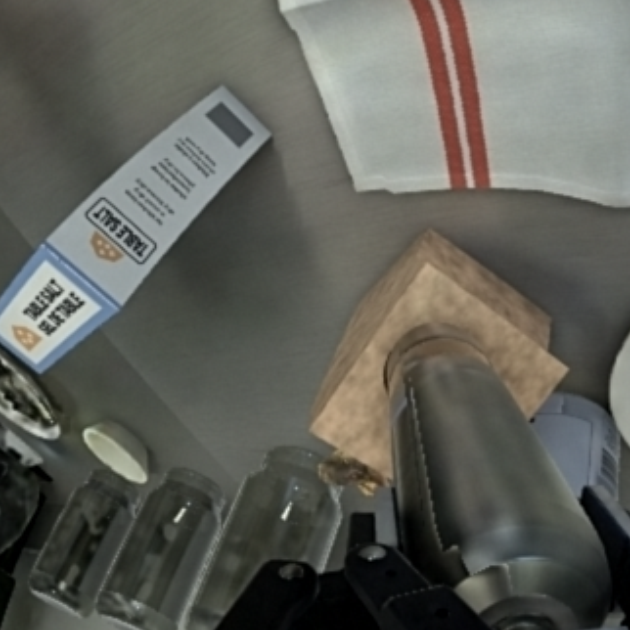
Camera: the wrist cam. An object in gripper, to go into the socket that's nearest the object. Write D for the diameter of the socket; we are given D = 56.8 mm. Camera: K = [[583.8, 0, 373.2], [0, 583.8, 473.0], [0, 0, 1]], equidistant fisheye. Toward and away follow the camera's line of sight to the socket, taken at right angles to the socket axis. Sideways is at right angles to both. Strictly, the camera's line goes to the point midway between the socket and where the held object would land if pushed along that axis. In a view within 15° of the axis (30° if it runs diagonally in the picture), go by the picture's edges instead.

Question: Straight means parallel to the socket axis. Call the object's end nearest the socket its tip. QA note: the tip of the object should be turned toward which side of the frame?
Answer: Left

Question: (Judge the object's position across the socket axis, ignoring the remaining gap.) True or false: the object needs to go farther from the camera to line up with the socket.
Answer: True

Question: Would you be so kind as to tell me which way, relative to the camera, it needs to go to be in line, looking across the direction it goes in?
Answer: Away from the camera

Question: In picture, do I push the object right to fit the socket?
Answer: No

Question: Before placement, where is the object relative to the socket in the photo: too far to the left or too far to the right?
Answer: It's too far to the right.

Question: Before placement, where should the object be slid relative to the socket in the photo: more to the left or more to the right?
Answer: It should be slid more to the left.
